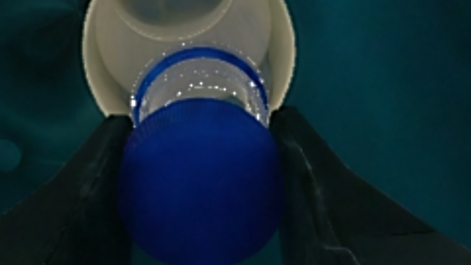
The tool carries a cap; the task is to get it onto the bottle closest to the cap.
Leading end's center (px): (200, 171)
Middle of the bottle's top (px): (205, 136)
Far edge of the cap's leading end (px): (213, 239)
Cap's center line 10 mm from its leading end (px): (200, 196)
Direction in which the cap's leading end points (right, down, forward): [0.04, -0.37, 0.93]
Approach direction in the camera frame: [-0.03, -0.38, 0.92]
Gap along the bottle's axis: 14.7 mm
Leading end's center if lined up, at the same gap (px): (212, 168)
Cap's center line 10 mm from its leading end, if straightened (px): (204, 196)
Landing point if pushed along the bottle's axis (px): (195, 139)
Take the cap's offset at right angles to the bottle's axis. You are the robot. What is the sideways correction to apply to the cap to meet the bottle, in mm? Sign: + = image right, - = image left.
+2.3 mm
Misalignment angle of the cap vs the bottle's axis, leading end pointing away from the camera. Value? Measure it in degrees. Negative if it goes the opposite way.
1
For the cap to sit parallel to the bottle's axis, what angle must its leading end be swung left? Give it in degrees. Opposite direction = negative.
4
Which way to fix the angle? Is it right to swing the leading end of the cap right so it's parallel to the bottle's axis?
No
